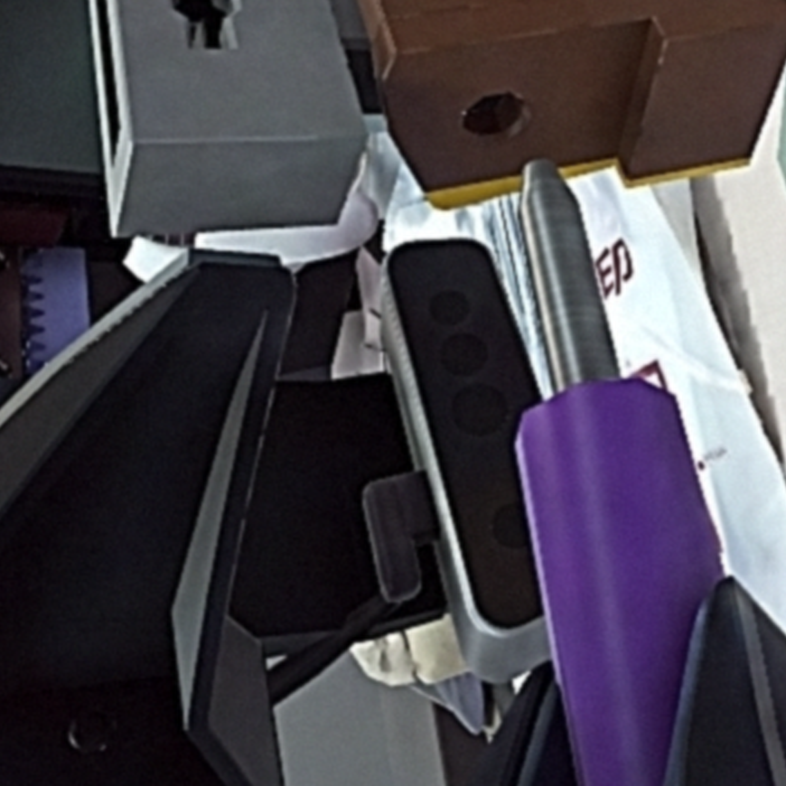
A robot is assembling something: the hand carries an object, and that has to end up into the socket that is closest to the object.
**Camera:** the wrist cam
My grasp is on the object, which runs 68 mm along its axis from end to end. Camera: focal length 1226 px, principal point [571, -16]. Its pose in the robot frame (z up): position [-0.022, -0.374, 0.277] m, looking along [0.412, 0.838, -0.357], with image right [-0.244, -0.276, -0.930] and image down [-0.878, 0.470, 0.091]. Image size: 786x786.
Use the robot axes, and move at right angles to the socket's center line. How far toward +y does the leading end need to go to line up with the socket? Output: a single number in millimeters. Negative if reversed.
4
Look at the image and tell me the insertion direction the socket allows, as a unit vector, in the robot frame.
[0.94, 0.34, 0.00]
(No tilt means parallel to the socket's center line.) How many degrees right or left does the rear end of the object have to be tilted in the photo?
8° right.
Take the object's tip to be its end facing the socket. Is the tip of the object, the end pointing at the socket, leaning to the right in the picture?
Yes
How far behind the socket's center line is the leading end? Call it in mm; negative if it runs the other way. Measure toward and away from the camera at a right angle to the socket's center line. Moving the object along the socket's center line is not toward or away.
-3
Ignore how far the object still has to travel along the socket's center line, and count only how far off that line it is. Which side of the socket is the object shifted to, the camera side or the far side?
The camera side, 3 mm.
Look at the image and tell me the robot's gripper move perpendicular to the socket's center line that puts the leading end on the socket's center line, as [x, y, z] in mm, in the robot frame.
[-1.3, 3.6, 1.3]
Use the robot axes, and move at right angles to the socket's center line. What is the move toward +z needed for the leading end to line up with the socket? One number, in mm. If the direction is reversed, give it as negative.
1
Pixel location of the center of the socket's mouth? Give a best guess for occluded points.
[495, 118]
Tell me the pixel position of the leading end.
[538, 167]
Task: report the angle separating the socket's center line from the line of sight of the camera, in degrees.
52
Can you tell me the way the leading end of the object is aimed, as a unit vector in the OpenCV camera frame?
[-0.20, -0.70, 0.69]
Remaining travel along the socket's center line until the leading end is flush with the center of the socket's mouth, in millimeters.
11 mm
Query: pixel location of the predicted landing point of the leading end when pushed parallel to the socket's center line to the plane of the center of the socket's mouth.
[509, 95]
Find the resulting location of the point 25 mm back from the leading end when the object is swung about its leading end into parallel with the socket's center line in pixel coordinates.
[616, 359]
